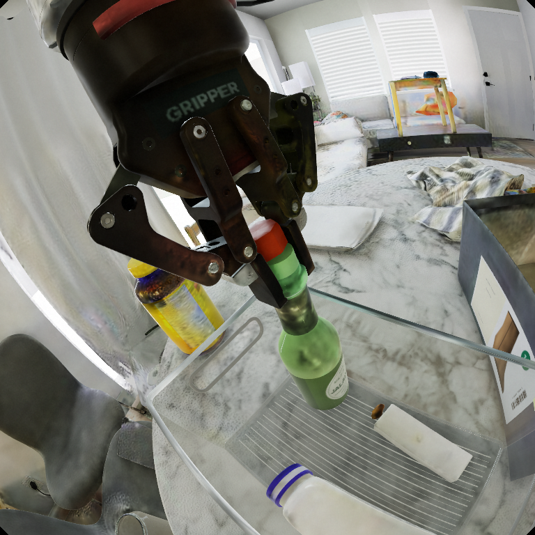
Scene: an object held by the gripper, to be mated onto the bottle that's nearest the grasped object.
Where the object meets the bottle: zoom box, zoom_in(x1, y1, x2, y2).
zoom_in(200, 190, 300, 290)
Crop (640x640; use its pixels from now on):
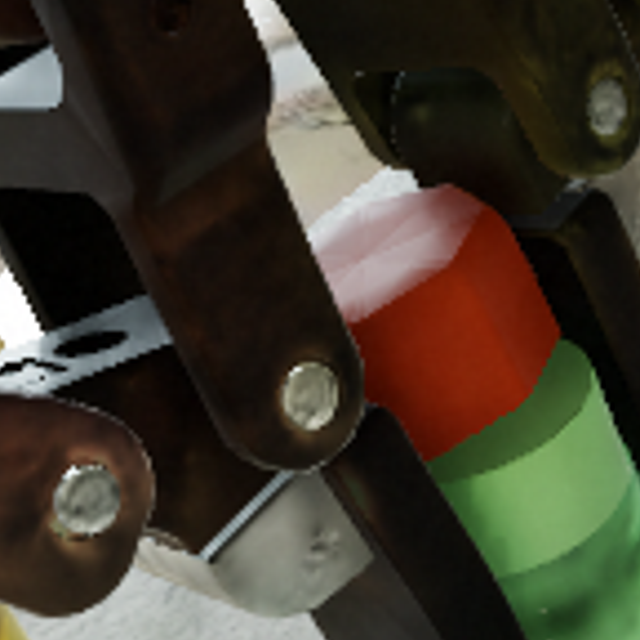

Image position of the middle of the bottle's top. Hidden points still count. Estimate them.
[471, 403]

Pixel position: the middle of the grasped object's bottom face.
[429, 383]

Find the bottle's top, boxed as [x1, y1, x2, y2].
[354, 330, 593, 484]

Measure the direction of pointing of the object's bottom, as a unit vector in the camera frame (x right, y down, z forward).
[0.42, 0.74, 0.53]

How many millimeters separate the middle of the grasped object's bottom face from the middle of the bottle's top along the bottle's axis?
1 mm

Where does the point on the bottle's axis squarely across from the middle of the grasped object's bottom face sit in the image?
[466, 389]

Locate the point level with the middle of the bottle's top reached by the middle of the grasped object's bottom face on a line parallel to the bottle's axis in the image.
[435, 396]

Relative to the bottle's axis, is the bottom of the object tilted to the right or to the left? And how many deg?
Right, 6°

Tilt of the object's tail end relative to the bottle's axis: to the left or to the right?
Left

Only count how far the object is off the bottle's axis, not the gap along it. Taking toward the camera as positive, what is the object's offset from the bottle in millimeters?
-3 mm

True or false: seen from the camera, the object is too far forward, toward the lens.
False
